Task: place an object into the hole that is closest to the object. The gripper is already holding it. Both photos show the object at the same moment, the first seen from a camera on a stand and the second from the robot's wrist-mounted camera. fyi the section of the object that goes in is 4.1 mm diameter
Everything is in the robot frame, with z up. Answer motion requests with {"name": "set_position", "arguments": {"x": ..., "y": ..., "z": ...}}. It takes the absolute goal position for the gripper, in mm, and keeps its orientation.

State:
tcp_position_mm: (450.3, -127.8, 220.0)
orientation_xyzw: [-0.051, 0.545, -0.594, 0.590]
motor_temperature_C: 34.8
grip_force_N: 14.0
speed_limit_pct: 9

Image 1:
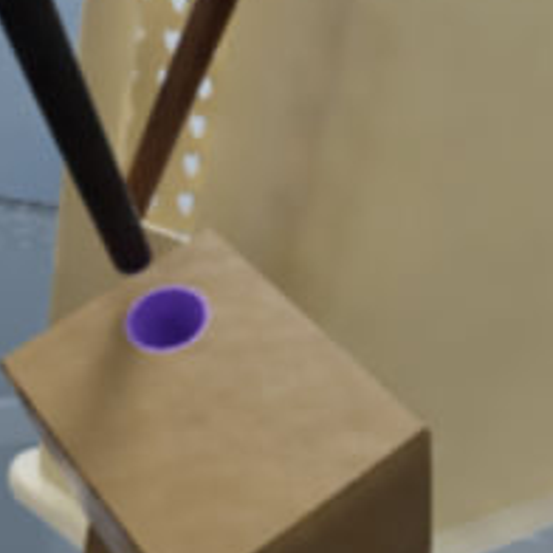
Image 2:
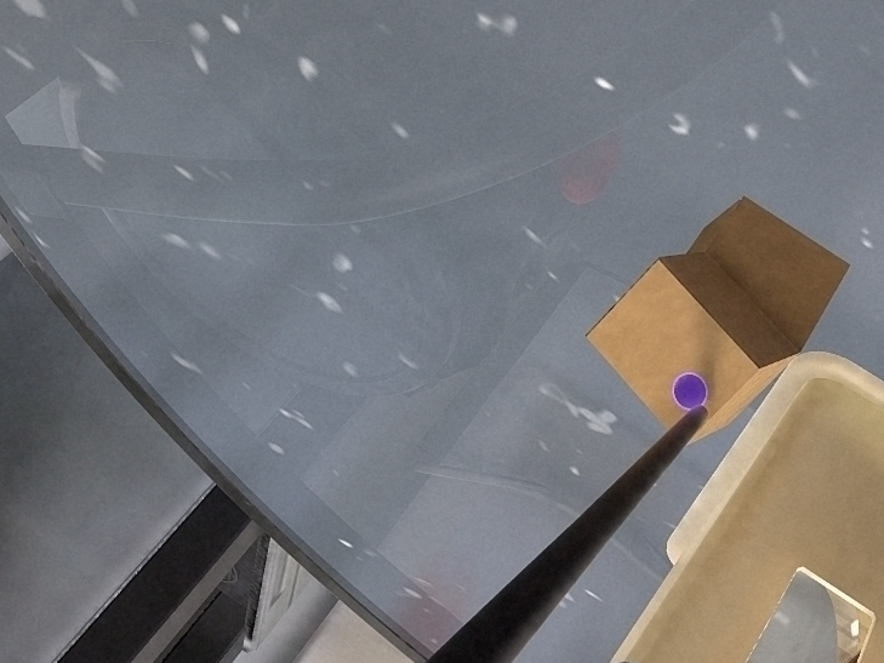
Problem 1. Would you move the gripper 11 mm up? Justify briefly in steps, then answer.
Now at (450.3, -127.8, 220.0)
Move by (0.0, 0.0, 11.0)
x: 450.3 + 0.0 = 450.3
y: -127.8 + 0.0 = -127.8
z: 220.0 + 11.0 = 231.0
So: {"name": "set_position", "arguments": {"x": 450.3, "y": -127.8, "z": 231.0}}
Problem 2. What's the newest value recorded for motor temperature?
34.8 C
